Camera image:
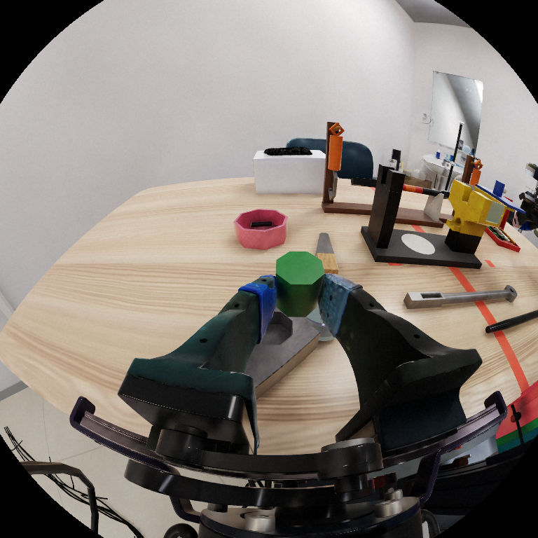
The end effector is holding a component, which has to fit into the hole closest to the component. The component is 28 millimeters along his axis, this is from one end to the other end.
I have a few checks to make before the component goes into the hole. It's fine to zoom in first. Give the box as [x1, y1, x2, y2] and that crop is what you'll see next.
[220, 230, 370, 380]
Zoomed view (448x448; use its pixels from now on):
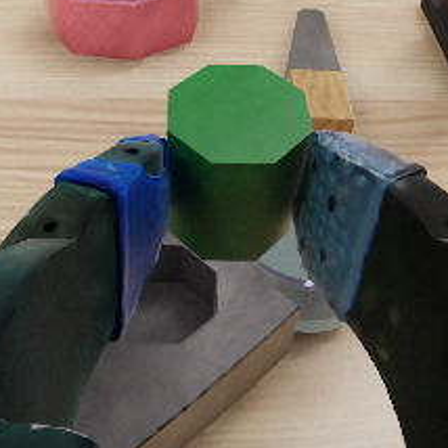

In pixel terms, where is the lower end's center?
(227, 211)

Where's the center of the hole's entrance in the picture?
(155, 291)

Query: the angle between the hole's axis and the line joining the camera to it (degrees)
37°

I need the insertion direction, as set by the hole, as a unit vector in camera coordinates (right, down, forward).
[0.03, 0.79, 0.62]

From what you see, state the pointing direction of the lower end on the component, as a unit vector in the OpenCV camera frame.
[0.02, 0.71, 0.70]

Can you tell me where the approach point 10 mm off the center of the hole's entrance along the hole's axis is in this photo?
(154, 264)

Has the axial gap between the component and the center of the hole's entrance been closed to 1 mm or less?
No

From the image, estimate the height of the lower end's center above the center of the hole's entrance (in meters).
0.0298 m

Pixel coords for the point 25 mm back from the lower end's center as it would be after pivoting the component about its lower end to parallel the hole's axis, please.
(235, 111)

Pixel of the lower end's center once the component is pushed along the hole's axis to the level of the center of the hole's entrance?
(219, 298)

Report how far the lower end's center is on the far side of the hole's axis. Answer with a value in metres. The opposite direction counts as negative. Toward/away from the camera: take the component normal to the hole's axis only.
-0.0018

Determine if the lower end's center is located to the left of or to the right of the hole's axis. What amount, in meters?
Right, 0.0151 m

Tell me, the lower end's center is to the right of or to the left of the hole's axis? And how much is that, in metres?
Right, 0.0151 m

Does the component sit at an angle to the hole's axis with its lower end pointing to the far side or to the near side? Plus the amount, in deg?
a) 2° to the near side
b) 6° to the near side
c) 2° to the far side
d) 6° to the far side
d

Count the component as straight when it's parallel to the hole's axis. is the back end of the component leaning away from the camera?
no

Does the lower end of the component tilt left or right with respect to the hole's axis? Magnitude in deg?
Left, 1°
